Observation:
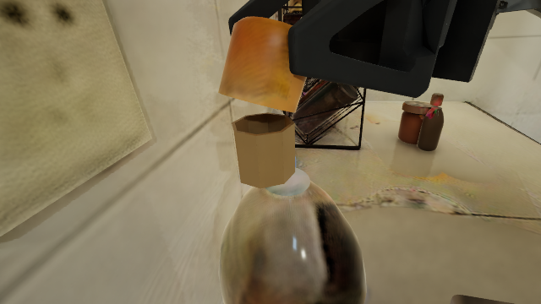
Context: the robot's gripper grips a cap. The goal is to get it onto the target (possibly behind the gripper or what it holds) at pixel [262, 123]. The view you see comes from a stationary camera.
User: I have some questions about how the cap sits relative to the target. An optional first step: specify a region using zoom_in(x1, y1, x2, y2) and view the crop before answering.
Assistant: zoom_in(190, 0, 390, 200)
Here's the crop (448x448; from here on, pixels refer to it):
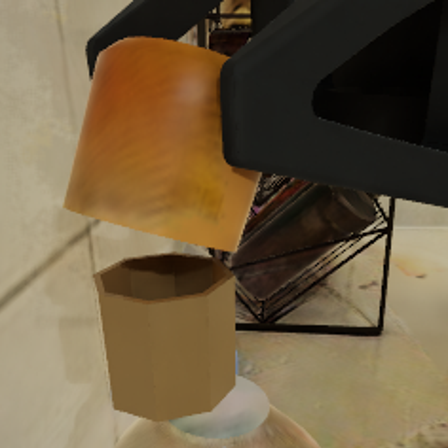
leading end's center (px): (151, 229)
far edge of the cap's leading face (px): (145, 224)
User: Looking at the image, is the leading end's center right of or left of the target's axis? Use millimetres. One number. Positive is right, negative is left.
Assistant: -1
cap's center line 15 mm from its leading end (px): (170, 148)
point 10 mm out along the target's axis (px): (158, 225)
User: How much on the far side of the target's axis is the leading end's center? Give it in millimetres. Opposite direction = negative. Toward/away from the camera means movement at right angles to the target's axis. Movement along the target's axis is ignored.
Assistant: -1
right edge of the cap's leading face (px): (237, 251)
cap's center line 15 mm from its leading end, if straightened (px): (144, 145)
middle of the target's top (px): (162, 275)
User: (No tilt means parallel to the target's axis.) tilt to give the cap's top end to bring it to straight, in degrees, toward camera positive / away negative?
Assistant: +13.4°
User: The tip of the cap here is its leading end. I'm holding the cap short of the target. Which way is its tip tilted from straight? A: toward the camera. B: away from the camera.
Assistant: A
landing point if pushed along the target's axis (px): (154, 277)
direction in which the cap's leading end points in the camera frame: [-0.25, 0.94, 0.22]
